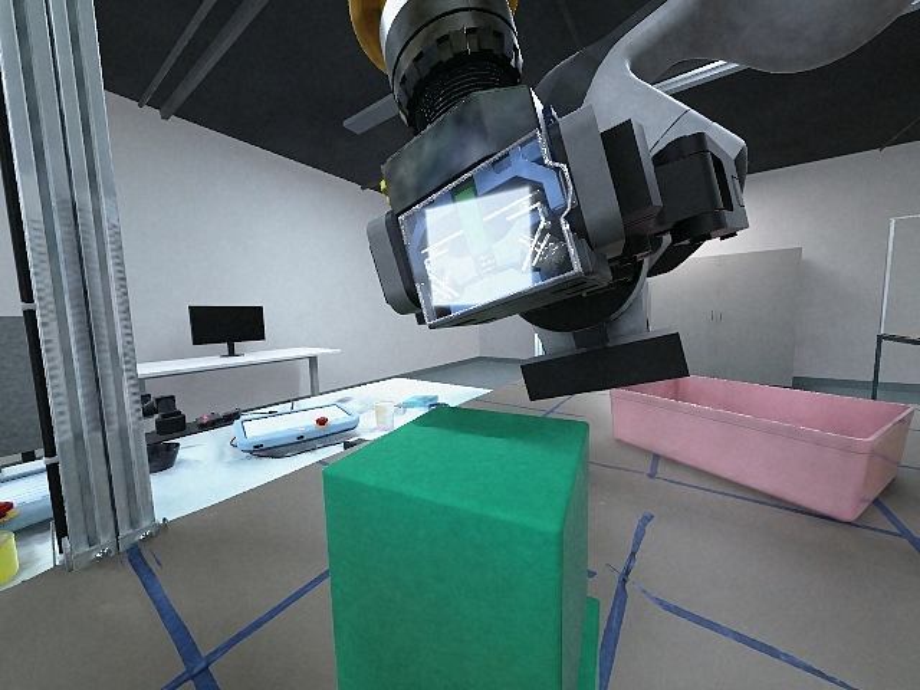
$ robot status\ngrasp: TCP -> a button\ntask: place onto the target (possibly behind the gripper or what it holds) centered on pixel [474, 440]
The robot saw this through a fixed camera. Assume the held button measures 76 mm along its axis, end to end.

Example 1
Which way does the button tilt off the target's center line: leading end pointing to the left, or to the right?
right
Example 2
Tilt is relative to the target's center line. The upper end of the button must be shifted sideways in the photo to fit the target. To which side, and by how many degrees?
Right, 14°
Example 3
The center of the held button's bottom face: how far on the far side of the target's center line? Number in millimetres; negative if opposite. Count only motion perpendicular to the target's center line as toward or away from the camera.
-3.0
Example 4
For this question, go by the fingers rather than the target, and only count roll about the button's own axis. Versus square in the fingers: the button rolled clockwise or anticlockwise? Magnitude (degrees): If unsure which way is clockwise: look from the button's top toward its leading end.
clockwise, 7°
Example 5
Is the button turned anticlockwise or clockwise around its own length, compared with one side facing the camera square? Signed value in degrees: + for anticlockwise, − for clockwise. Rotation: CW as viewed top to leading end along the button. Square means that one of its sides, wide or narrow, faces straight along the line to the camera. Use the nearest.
-22
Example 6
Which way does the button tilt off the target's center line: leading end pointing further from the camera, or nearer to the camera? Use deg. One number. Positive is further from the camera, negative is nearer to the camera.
-6
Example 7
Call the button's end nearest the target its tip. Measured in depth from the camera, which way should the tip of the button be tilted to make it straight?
Away from the camera
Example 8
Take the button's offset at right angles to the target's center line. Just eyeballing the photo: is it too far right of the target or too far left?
It's too far right.
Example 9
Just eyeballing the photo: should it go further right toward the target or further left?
It should go further left.
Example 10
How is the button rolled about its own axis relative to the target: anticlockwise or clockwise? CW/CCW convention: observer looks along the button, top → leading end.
clockwise
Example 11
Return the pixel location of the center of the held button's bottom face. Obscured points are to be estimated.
(520, 307)
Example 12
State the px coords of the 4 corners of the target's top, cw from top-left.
(318, 467), (438, 404), (590, 421), (562, 530)
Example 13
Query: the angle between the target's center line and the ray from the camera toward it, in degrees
68°
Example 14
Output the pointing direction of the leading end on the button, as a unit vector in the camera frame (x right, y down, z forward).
[0.25, 0.97, -0.04]
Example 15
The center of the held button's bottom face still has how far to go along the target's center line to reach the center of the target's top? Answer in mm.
31.2 mm
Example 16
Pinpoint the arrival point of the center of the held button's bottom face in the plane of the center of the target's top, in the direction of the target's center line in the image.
(521, 446)
